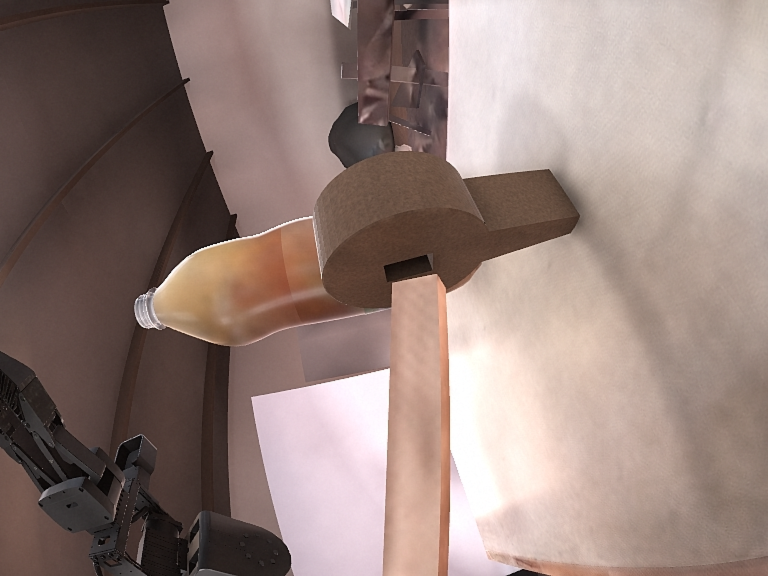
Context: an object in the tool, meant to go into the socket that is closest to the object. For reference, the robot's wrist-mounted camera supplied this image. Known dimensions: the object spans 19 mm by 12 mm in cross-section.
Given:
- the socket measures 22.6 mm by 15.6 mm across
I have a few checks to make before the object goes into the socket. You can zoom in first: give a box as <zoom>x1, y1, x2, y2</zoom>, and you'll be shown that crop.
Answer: <zoom>280, 170, 600, 490</zoom>
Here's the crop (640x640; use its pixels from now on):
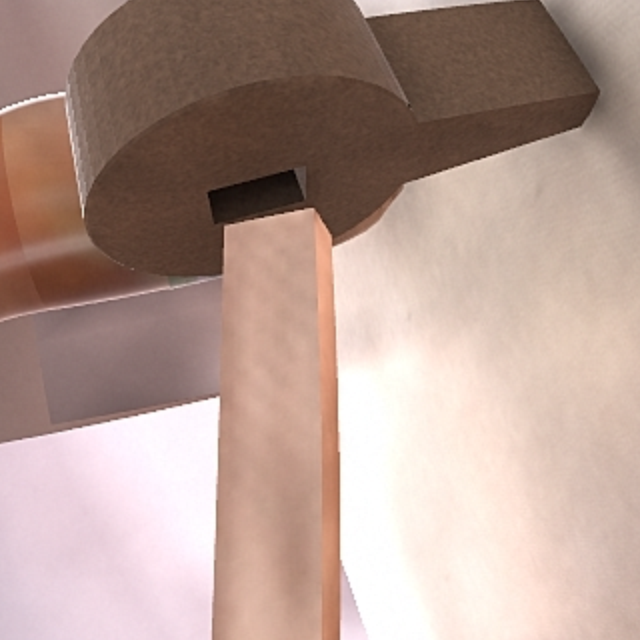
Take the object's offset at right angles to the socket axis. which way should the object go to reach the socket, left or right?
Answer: left
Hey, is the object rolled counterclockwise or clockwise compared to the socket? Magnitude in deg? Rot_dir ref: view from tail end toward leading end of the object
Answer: 19° counterclockwise
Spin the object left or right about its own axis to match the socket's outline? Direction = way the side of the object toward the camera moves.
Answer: right
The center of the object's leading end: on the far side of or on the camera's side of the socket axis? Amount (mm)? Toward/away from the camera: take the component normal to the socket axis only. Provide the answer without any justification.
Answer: 11 mm to the camera's side
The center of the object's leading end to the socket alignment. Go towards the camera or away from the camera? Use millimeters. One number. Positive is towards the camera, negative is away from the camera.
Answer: -11
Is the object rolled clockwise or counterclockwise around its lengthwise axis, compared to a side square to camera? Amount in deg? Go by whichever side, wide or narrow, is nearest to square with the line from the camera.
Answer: 20° counterclockwise
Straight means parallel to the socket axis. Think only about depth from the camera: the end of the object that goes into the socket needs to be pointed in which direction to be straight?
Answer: Toward the camera
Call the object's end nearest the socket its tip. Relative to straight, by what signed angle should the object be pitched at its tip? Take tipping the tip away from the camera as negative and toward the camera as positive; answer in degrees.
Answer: +4°
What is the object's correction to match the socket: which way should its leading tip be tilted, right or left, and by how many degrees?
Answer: Left, 15 degrees
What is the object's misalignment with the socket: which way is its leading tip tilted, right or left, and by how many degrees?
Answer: Right, 15 degrees
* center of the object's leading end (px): (278, 230)
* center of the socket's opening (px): (258, 196)
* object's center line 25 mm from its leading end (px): (279, 345)
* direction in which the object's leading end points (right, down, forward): [0.03, -0.87, 0.48]
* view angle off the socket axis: 61°
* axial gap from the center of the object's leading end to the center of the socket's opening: 15 mm
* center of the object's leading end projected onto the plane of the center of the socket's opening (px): (258, 170)
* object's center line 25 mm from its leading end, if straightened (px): (314, 342)
